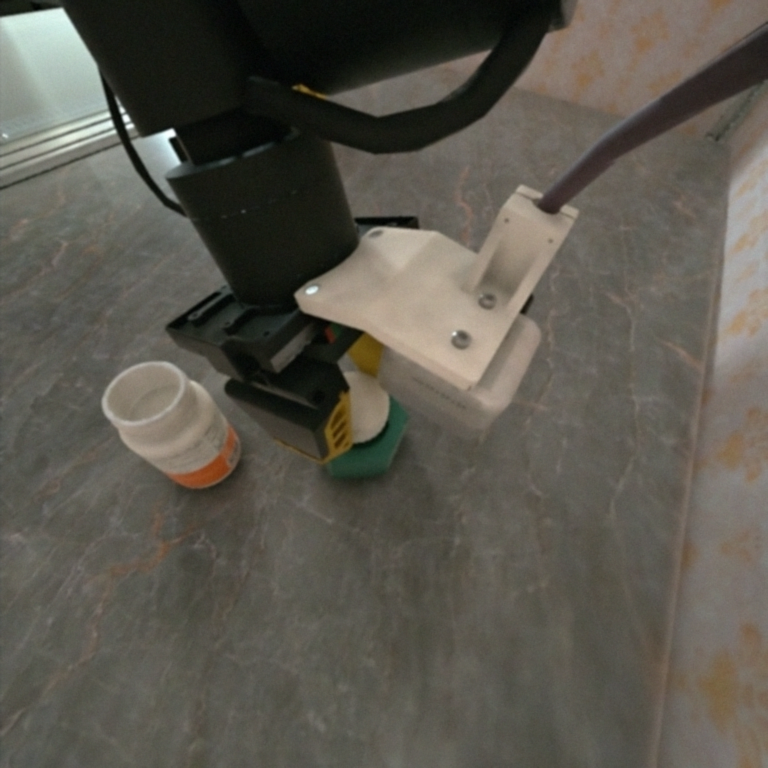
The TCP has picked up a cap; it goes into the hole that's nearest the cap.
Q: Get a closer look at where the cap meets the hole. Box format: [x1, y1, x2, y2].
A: [280, 360, 420, 500]
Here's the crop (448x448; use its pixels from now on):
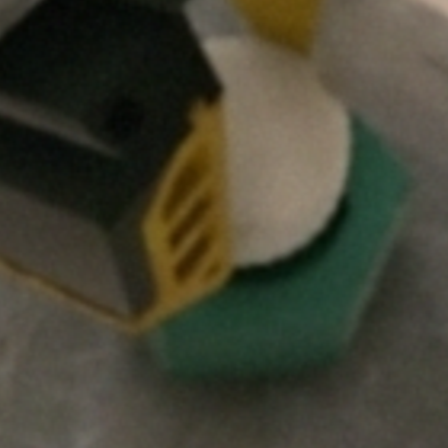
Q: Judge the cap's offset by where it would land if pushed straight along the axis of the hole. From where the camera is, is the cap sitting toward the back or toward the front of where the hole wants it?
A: back
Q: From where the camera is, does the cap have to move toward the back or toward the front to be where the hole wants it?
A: front
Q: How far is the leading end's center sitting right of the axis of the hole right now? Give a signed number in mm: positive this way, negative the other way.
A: -1.6
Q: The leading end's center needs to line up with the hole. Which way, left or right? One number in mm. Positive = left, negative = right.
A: -1.6
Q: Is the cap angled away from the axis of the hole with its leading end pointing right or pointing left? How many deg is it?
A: 2 degrees left
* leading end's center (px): (237, 165)
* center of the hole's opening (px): (245, 186)
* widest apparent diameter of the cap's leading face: 213 px
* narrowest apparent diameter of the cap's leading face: 190 px
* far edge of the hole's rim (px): (244, 97)
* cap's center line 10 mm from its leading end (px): (238, 141)
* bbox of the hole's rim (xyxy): [138, 97, 350, 285]
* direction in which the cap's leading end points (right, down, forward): [-0.10, 0.52, 0.85]
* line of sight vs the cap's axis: 27 degrees
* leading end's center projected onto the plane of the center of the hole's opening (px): (237, 181)
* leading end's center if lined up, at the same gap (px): (245, 170)
